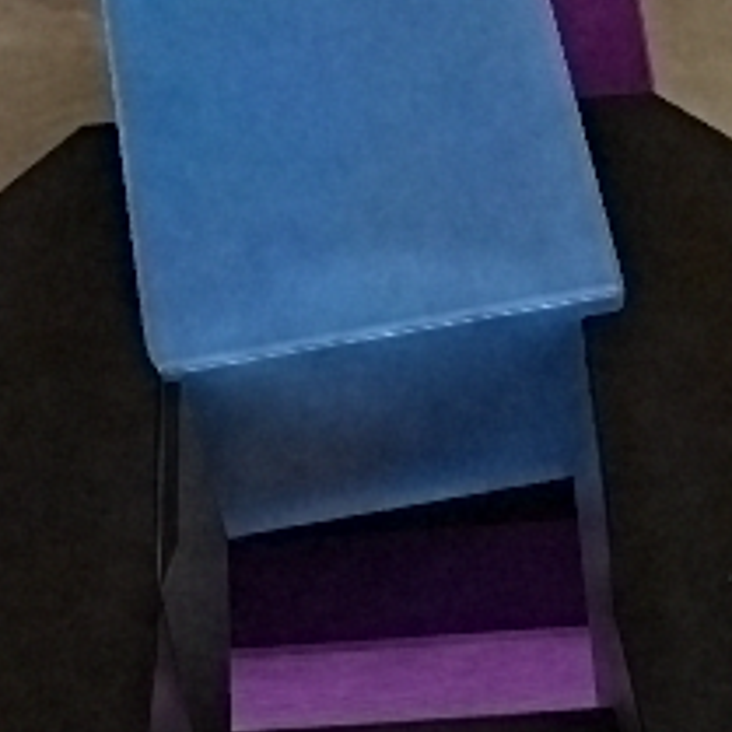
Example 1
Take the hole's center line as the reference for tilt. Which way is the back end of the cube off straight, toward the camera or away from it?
Toward the camera, by 4°.
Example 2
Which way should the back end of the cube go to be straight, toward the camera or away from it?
Away from the camera, by 4°.
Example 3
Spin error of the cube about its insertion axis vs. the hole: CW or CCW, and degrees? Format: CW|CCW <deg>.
CCW 6
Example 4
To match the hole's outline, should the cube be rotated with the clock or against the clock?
with
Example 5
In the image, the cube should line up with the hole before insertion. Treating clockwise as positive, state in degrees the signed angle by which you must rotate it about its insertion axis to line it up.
+6°
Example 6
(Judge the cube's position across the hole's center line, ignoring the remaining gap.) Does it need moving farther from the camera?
Yes.
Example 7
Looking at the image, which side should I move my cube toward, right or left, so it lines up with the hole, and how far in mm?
Right, 3 mm
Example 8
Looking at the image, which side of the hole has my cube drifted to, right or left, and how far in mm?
Left, 3 mm
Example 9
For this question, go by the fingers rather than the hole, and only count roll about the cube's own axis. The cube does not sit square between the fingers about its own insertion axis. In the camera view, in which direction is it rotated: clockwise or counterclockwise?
Counterclockwise
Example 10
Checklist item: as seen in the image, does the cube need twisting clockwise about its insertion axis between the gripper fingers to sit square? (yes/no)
Yes
